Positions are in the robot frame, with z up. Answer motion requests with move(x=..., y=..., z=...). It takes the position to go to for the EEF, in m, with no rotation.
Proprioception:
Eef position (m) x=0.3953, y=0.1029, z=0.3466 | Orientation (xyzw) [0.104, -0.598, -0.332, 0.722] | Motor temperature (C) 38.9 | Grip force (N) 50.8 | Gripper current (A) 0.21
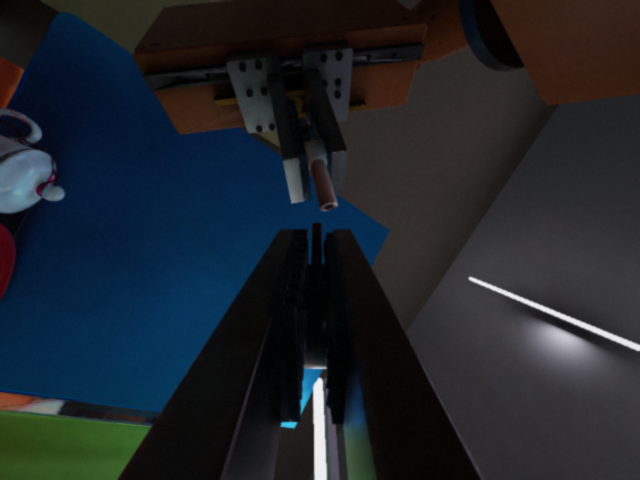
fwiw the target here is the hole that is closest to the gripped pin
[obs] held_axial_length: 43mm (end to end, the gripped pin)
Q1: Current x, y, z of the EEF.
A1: x=0.3953, y=0.1029, z=0.3466
